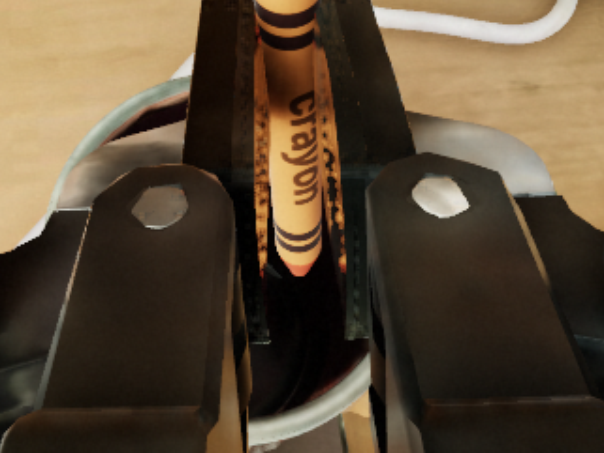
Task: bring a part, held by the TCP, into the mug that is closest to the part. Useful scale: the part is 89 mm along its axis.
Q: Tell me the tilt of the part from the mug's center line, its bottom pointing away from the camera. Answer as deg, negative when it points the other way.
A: -2

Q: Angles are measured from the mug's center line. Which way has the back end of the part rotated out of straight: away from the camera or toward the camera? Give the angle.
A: Away from the camera, 2°

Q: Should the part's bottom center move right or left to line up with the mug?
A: Left

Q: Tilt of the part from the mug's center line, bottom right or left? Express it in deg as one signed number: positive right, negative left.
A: 10

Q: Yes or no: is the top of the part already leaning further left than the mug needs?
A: yes

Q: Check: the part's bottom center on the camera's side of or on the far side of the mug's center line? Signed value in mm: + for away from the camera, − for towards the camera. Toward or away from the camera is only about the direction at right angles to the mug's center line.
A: -2.5

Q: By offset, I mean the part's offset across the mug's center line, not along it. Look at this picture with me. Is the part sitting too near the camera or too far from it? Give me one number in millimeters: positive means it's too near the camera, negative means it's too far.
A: +2.5 mm

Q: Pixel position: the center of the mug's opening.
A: (234, 233)

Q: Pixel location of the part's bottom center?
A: (299, 268)

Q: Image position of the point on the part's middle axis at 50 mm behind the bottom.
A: (293, 130)

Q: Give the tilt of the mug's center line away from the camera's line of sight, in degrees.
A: 21°

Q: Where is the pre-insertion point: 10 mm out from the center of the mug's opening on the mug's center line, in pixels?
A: (238, 214)

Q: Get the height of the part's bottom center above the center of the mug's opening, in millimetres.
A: 1.0 mm

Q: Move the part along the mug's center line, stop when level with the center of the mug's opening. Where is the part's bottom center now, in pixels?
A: (299, 270)

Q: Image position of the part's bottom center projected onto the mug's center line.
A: (234, 231)

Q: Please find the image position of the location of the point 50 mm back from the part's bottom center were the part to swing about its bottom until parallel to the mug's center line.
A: (350, 157)

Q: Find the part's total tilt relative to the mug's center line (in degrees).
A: 10°
